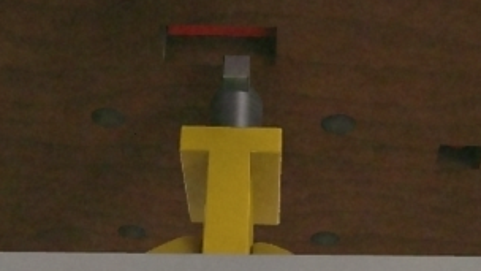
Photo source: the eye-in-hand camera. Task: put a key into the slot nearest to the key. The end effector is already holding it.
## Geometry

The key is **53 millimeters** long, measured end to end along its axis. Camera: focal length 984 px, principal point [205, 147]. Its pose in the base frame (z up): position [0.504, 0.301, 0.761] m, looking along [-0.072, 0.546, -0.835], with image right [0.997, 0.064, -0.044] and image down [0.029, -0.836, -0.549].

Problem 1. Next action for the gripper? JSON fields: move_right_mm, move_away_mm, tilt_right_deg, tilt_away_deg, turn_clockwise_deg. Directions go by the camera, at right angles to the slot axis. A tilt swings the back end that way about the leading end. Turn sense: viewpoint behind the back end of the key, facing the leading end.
{"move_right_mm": -3.3, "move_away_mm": -3.8, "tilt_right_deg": -1, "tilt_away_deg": -5, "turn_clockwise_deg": 0}
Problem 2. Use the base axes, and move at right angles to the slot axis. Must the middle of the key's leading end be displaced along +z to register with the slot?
yes
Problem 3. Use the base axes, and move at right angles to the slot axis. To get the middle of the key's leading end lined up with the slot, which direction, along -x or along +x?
-x
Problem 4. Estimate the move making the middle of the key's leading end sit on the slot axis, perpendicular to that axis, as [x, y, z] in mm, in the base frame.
[-3.1, 0.1, 4.0]
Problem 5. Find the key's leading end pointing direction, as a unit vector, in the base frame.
[0.00, 1.00, 0.07]
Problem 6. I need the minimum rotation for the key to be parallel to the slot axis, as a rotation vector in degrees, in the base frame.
[-5, 0, 0]
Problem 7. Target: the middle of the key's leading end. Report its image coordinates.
[237, 83]
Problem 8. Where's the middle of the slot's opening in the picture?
[218, 45]
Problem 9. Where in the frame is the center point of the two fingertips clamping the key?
[227, 266]
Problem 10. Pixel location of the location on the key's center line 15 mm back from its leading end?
[233, 167]
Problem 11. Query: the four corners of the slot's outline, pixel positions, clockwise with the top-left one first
[159, 25], [277, 27], [276, 64], [163, 62]
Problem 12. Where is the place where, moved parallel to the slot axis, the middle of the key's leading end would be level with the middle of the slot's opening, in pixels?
[238, 62]
